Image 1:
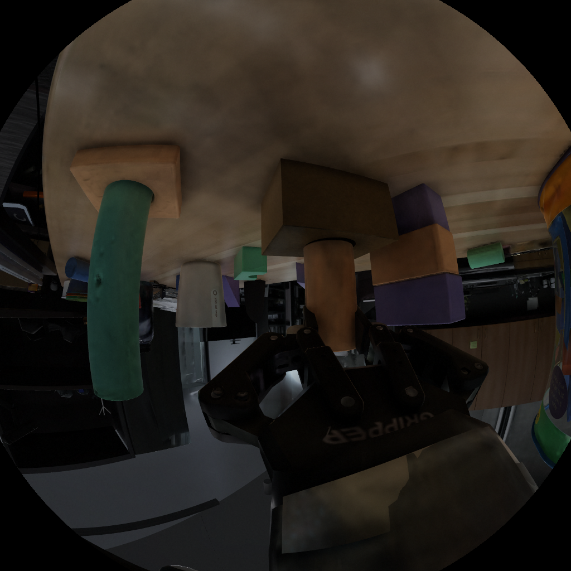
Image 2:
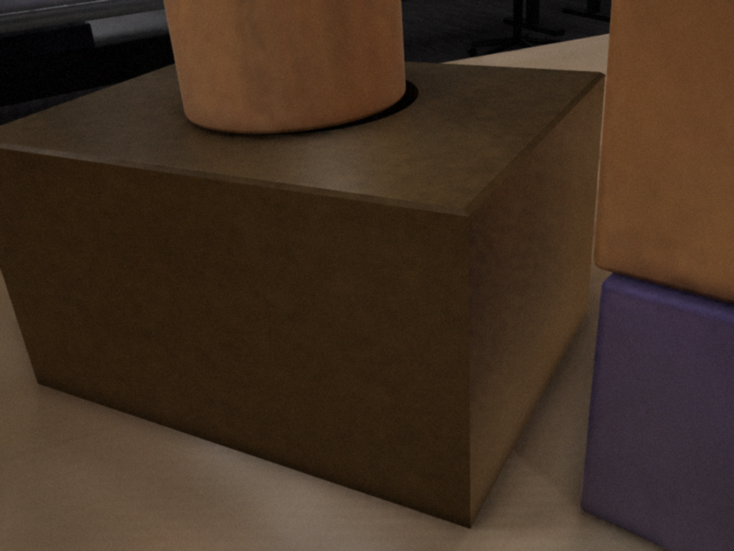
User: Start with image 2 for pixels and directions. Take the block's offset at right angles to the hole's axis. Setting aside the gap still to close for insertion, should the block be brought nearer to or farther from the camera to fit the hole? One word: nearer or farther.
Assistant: farther
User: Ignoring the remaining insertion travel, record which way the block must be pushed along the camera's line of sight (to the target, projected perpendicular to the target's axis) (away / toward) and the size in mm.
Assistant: Away, 2 mm
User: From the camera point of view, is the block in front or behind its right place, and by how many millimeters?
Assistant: In front, 2 mm
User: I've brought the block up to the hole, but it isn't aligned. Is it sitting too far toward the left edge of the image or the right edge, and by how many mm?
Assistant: The left edge, 2 mm
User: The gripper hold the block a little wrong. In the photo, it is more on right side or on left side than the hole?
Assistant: Left side
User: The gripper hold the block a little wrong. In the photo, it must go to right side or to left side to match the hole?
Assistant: Right side
